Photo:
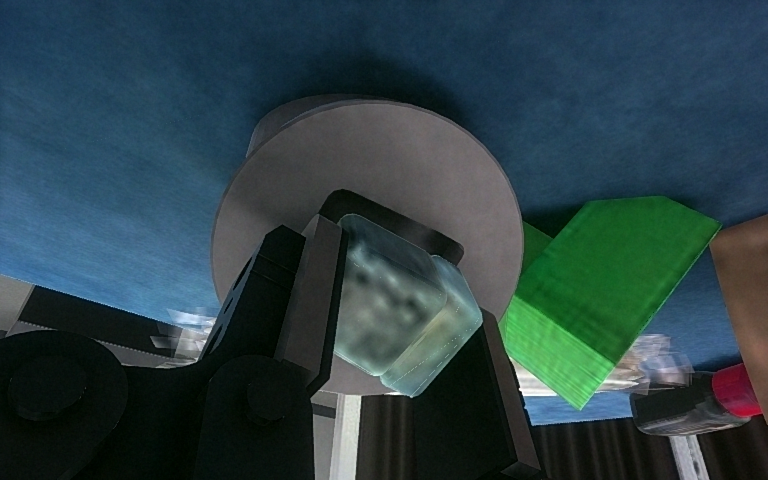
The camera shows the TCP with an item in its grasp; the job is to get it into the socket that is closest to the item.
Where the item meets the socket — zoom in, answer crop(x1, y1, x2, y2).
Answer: crop(200, 90, 500, 390)
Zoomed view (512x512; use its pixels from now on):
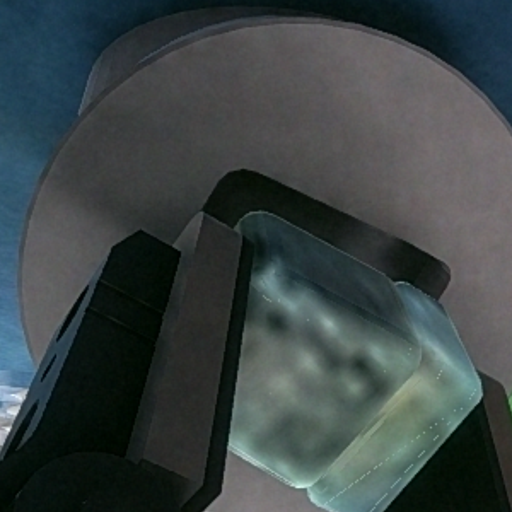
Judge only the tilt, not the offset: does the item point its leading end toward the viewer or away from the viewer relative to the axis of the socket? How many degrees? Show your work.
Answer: If it were straight, the item would be seen about 24° from end-on
It's seen about 30° from end-on
Its tail end leans 30 - 24 = 6° away from the viewer, so its leading end points toward the viewer
Answer: 6° toward
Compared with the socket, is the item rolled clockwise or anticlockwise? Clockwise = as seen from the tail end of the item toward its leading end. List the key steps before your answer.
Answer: Across its leading end, its midline runs from [252, 382] to [357, 247]
Matched to the socket, that would run from [257, 385] to [352, 244]
So it's rolled about 4° clockwise
Answer: clockwise
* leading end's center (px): [303, 317]
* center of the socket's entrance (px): [296, 298]
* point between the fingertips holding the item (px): [312, 380]
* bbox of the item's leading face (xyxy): [171, 206, 439, 422]
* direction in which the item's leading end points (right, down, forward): [-0.12, -0.41, 0.90]
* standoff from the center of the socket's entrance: 6.8 mm
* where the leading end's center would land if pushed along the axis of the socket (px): [298, 299]
